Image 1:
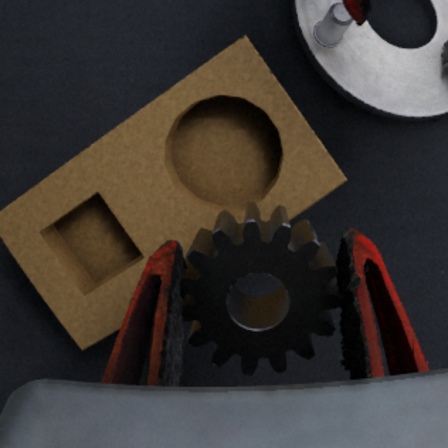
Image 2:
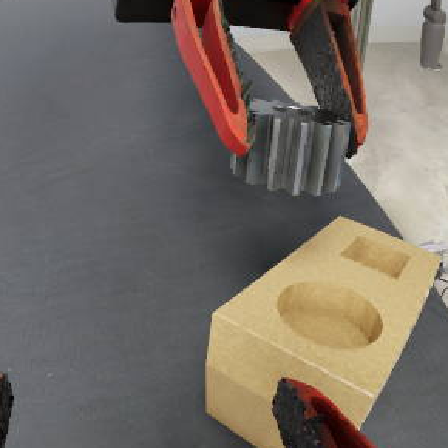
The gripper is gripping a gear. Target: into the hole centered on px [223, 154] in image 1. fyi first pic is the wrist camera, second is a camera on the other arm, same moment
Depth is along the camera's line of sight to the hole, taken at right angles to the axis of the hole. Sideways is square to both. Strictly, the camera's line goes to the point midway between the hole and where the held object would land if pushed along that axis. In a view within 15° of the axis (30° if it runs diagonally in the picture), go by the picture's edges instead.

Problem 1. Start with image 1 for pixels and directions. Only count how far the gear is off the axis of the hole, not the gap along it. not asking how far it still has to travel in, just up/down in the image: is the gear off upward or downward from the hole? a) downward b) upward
a

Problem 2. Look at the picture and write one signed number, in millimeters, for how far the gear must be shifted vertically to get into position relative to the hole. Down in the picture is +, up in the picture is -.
-30.0 mm
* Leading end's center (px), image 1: (258, 272)
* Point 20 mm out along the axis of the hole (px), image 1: (218, 161)
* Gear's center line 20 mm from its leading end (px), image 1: (257, 295)
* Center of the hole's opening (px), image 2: (330, 312)
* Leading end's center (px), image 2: (285, 174)
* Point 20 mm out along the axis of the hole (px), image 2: (343, 267)
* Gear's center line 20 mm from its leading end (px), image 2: (291, 123)
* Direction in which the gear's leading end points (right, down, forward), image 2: [0.01, 0.82, 0.57]
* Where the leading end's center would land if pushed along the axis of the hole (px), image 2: (269, 274)
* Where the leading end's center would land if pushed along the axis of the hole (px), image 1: (259, 235)
